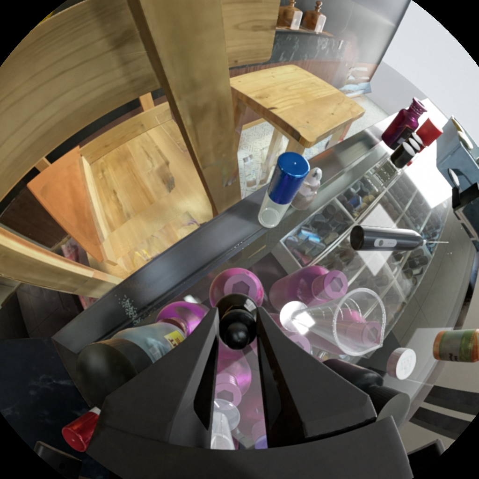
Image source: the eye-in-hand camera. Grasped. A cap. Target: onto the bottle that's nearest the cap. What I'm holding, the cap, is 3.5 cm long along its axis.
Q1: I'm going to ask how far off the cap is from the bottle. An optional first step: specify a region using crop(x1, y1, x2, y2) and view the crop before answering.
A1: crop(170, 270, 270, 370)
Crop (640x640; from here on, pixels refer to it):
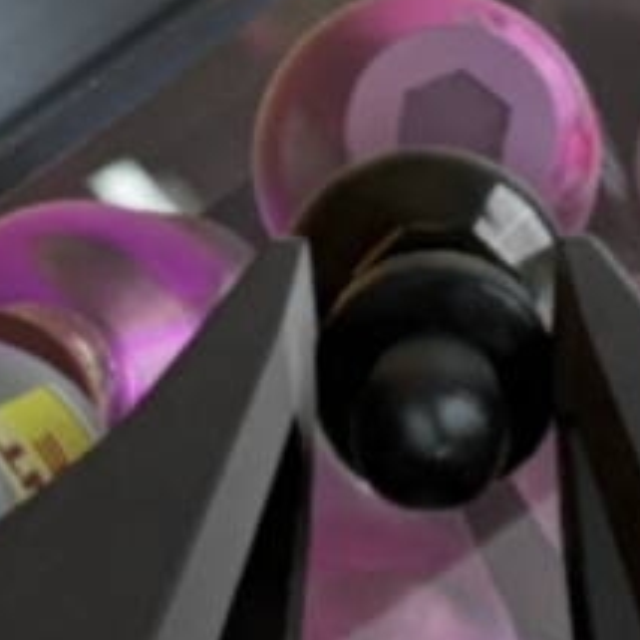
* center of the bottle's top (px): (438, 309)
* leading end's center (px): (435, 360)
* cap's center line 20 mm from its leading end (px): (431, 409)
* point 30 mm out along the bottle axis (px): (462, 334)
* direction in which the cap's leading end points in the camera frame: [0.01, 0.22, 0.98]
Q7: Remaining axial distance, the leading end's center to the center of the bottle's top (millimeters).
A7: Unclear from nearly end-on: about 0 to 6 mm. A side view would help.
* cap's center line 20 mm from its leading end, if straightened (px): (449, 385)
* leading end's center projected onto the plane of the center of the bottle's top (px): (434, 359)
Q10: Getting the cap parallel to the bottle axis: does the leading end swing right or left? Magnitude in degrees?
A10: 4° left
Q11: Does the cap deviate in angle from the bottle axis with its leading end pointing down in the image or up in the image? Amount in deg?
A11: 6° up
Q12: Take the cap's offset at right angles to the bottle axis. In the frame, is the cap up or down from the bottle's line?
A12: It's down from the line in the frame.
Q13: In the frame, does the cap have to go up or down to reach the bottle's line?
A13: It has to go up in the frame.
